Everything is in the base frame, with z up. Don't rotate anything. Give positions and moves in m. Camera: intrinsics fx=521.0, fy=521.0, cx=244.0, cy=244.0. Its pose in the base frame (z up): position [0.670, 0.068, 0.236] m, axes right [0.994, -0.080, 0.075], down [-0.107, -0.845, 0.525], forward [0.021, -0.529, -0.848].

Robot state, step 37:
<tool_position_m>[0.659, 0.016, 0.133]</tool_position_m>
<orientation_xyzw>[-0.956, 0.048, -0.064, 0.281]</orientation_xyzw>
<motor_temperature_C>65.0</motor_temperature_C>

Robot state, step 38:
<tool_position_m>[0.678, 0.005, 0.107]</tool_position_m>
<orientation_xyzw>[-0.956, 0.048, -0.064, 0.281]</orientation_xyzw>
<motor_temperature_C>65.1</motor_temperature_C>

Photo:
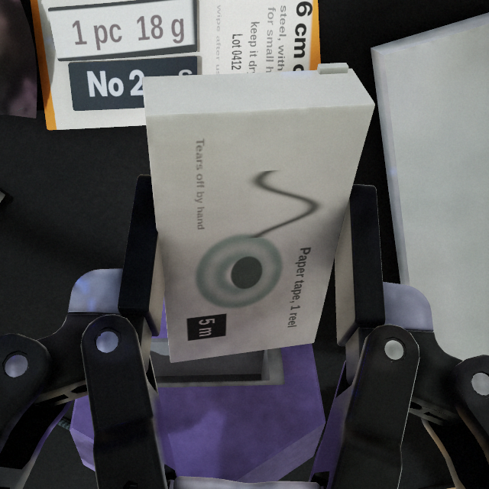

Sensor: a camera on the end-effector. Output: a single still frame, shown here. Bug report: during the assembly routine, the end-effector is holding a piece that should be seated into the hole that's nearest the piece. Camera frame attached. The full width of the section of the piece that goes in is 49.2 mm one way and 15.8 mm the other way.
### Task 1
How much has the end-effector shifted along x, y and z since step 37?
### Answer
[0.019, -0.011, -0.026]

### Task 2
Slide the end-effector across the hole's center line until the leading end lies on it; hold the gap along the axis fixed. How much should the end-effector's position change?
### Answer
[-0.014, 0.002, -0.002]
